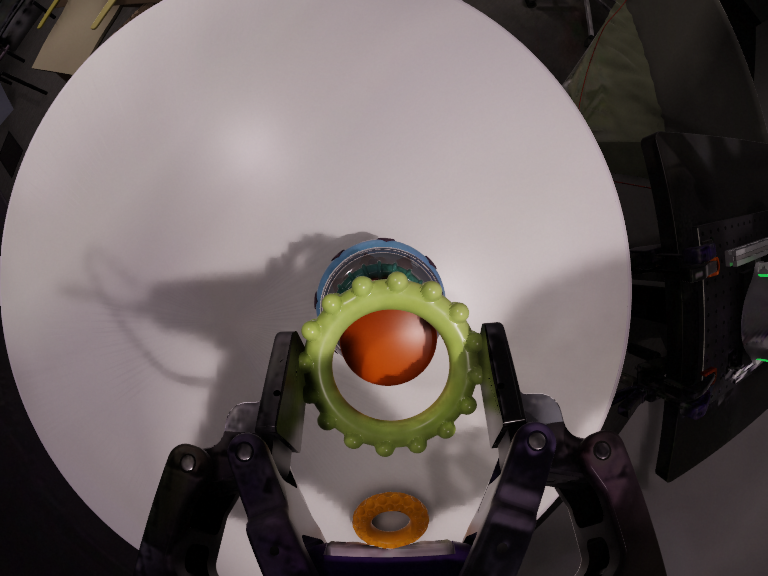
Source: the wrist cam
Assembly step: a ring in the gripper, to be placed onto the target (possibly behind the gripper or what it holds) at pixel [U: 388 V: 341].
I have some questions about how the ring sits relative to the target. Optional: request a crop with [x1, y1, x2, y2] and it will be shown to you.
[260, 200, 520, 460]
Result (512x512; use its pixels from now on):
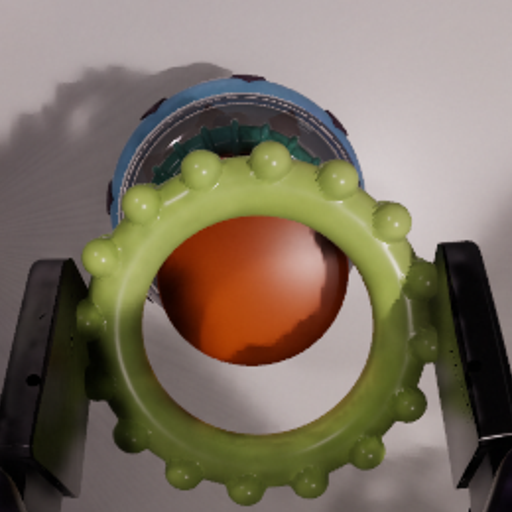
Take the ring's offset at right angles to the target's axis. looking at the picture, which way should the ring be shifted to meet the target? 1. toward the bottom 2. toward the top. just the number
2
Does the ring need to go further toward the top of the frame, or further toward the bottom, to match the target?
Further toward the top
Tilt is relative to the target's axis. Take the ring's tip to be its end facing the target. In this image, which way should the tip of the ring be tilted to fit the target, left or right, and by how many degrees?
Left, 4 degrees
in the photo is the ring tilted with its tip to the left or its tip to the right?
right
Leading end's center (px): [258, 320]
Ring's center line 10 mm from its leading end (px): [257, 335]
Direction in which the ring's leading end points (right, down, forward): [0.03, -0.04, 1.00]
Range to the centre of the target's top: 14.1 cm
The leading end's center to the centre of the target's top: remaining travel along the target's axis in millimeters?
Unclear from nearly end-on: probably 0 to 14 mm. A look from the side would settle it.
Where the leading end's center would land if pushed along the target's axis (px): [255, 305]
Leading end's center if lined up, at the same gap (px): [256, 291]
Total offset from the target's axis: 5.8 mm
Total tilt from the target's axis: 4 degrees
